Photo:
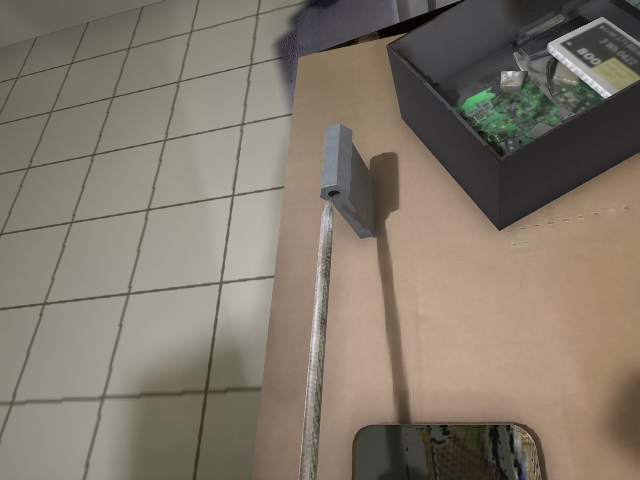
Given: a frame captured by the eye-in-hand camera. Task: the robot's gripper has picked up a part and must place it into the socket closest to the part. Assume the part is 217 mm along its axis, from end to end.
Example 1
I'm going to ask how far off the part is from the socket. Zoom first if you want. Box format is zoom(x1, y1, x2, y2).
zoom(280, 180, 380, 280)
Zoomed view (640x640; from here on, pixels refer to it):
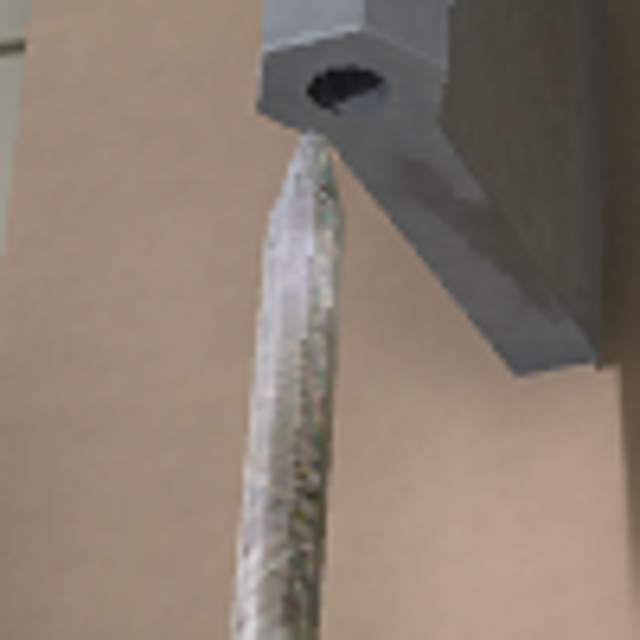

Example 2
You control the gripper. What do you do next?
Tilt the part's back end 9.3 degrees away from the camera, pivoting on its leading end. Shift the part 2.5 mm right. Then guide it straight in.
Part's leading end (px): (312, 141)
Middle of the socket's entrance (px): (350, 91)
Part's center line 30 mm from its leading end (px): (288, 468)
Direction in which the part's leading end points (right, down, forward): [0.06, -0.77, 0.64]
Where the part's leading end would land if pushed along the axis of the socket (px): (316, 91)
